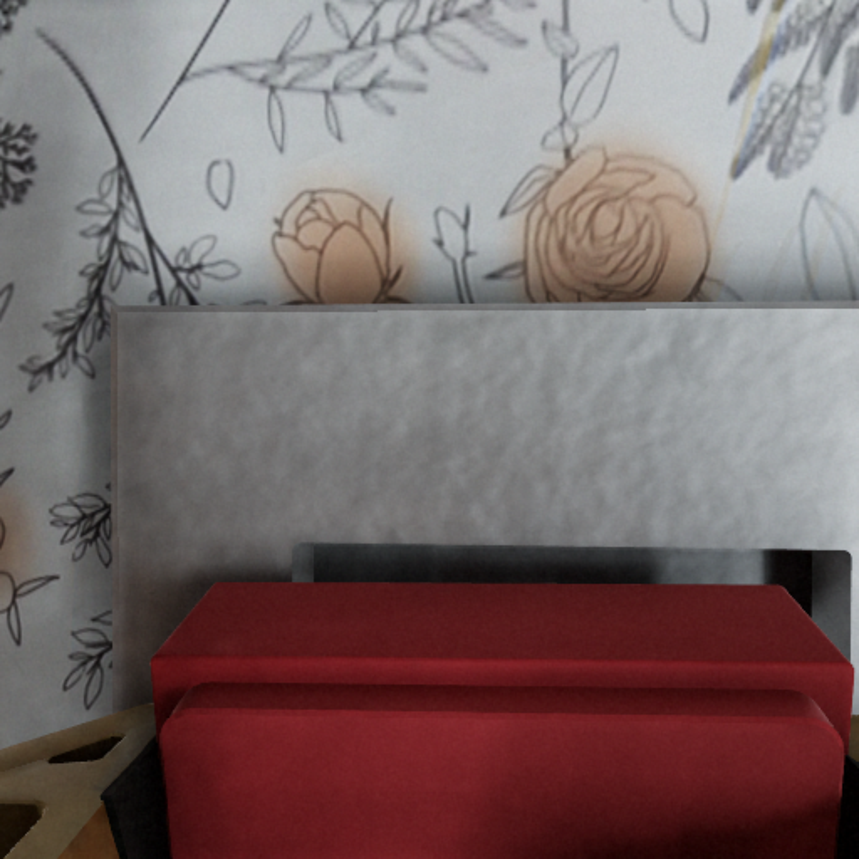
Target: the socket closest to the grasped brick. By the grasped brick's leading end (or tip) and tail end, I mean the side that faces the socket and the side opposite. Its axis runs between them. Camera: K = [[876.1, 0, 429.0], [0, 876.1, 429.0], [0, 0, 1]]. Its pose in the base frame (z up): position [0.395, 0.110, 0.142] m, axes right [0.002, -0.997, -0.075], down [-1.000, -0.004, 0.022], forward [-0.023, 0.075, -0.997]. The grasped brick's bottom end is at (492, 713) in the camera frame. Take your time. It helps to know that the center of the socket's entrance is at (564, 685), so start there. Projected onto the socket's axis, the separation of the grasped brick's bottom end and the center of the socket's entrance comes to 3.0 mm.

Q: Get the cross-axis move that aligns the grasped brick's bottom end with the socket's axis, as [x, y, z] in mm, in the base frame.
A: [2.5, -8.4, 0.0]
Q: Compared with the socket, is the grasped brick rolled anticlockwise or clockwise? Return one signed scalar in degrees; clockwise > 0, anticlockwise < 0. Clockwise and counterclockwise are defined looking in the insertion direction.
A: -1
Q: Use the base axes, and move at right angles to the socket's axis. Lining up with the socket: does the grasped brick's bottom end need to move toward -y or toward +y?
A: -y
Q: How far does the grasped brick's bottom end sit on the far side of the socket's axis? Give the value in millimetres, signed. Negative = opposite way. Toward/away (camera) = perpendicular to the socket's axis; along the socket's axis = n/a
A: +1
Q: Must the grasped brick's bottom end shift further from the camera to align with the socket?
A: No
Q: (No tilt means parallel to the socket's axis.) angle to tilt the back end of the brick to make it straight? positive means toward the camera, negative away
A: +10°
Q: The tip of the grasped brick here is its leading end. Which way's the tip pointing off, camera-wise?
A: Toward the camera.
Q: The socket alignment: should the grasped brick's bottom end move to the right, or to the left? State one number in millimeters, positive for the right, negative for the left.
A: +9
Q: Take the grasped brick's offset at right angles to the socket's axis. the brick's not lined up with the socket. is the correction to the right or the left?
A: to the right
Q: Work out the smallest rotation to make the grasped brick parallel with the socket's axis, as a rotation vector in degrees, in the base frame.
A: [0, 10, 0]
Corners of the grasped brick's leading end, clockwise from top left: (211, 581), (785, 584), (769, 843), (229, 830)
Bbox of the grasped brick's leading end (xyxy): [211, 581, 785, 843]
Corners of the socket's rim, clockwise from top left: (292, 542), (851, 550), (848, 835), (292, 814)
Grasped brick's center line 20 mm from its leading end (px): (493, 823)
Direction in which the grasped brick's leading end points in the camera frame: [0.07, -0.19, 0.98]
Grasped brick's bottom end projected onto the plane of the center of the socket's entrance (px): (493, 704)
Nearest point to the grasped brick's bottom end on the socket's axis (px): (566, 694)
